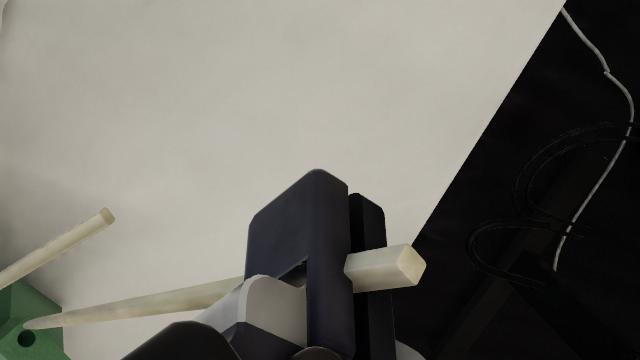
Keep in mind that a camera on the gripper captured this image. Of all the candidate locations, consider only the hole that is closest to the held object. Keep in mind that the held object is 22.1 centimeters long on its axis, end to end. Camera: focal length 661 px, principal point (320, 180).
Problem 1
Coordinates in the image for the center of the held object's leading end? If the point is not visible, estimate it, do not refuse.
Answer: (25, 325)
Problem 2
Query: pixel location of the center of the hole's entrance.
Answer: (26, 338)
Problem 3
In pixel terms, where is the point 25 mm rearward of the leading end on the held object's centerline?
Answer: (42, 322)
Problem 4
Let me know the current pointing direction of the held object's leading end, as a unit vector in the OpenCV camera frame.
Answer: [-0.60, 0.21, 0.77]
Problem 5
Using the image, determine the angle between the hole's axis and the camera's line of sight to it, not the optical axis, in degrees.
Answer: 15.2
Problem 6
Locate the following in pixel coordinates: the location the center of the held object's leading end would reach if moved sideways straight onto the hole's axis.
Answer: (26, 338)
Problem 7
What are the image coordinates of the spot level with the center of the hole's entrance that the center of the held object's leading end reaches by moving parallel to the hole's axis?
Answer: (25, 325)
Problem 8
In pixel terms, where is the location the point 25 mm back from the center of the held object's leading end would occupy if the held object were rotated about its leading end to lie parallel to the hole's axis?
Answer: (44, 322)
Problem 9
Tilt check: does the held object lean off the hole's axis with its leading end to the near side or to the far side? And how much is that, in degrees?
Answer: 1.4° to the far side
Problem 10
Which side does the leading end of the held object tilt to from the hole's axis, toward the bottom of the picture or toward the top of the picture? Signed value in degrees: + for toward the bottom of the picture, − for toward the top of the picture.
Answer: -0.2
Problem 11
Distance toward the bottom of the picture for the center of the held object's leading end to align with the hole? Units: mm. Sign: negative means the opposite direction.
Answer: 5
